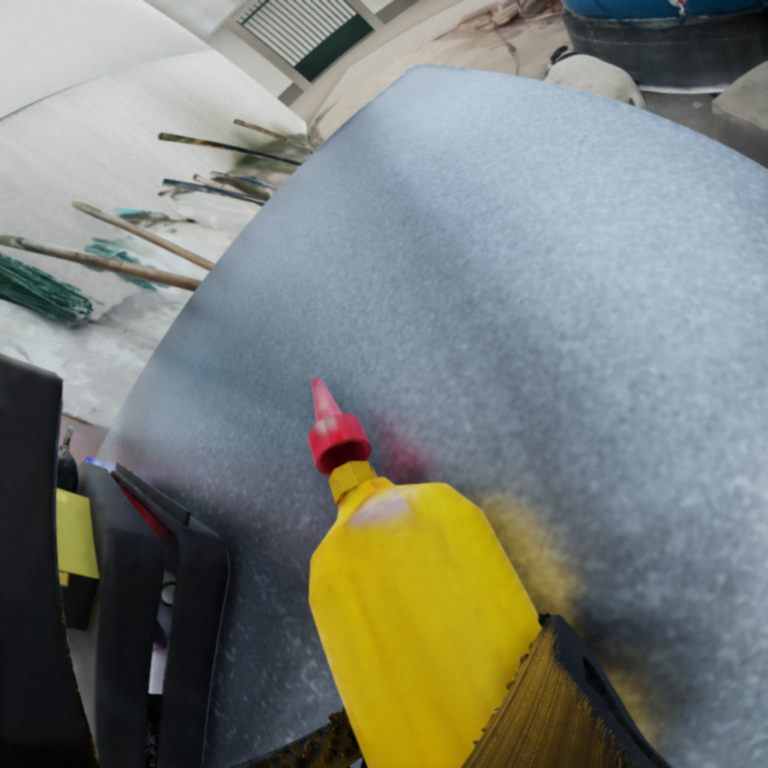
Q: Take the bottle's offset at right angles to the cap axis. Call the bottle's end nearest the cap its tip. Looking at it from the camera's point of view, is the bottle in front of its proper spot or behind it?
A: behind
